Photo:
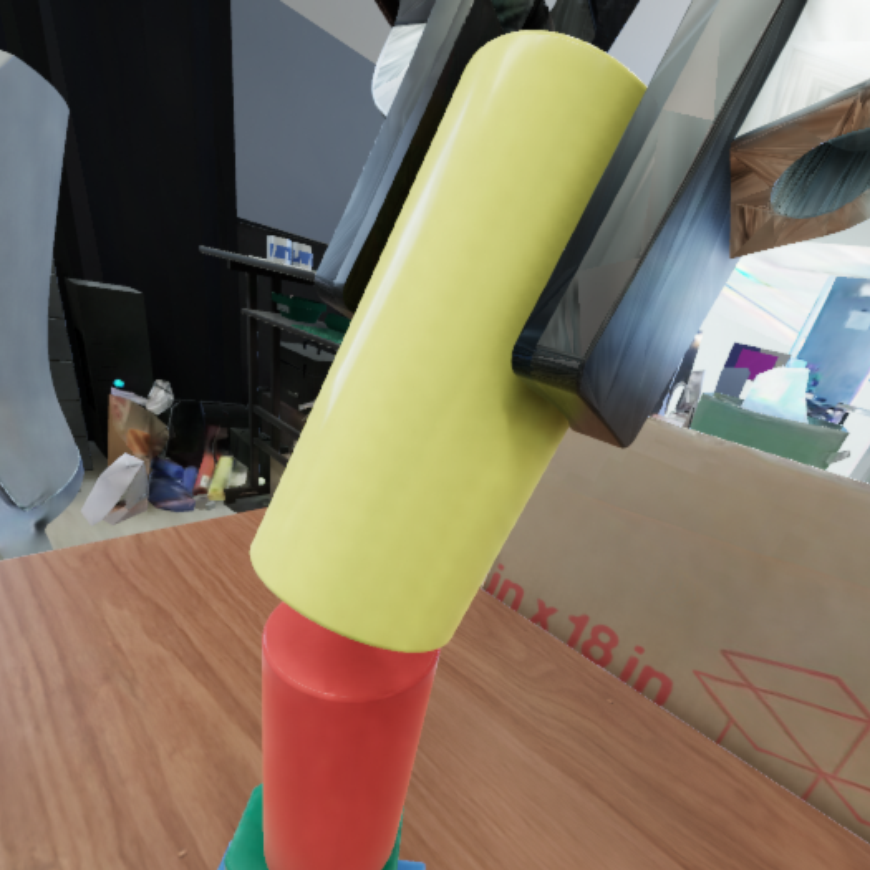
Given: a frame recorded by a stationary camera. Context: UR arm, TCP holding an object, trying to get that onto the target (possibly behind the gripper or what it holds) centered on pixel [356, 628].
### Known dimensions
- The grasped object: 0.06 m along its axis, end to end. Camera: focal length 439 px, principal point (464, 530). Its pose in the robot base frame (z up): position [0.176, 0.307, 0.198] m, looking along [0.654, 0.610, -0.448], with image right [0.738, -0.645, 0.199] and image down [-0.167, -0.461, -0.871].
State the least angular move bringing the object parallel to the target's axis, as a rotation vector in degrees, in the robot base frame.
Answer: [0, -23, 0]
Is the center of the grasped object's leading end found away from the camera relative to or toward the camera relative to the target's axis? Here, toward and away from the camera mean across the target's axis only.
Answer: Toward
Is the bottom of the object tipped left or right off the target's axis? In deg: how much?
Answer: 19° left
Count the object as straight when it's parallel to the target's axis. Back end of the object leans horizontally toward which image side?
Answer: Right
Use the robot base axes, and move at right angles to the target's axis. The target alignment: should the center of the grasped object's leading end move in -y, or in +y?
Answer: +y
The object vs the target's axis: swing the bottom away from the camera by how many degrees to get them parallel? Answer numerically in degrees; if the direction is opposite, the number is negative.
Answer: 13
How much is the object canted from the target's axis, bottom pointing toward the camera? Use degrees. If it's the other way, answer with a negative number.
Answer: 13
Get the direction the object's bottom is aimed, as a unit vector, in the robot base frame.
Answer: [-0.40, 0.00, -0.92]
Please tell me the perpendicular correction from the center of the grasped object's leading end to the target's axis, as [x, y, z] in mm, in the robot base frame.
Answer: [5.0, 6.6, 0.0]
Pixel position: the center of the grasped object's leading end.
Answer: (357, 588)
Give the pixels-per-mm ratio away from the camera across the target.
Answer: 3.9
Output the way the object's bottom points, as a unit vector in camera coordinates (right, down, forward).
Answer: [-0.48, 0.87, 0.15]
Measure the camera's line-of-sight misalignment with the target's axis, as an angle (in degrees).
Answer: 49
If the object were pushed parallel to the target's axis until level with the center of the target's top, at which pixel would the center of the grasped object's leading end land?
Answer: (349, 663)
